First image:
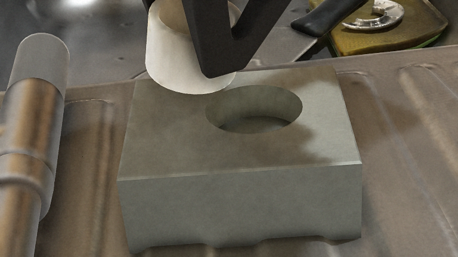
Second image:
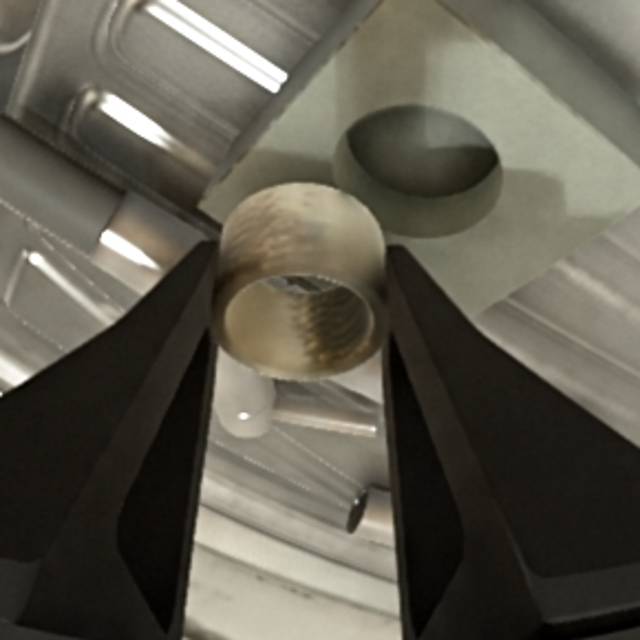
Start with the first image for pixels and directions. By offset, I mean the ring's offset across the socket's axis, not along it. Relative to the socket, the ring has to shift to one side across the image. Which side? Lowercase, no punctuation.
right

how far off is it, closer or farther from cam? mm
farther, 9.8 mm

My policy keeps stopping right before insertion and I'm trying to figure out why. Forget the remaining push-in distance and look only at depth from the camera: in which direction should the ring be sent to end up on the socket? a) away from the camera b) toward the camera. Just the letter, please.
b

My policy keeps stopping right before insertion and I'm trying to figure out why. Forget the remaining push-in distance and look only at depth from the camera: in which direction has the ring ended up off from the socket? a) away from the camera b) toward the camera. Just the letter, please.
a

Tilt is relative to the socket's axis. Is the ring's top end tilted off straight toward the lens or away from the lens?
Toward the lens, 9 degrees.

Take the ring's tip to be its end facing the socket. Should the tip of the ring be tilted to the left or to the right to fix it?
The tip should be tilted to the right.

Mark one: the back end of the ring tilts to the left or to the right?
right

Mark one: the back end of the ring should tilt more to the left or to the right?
left
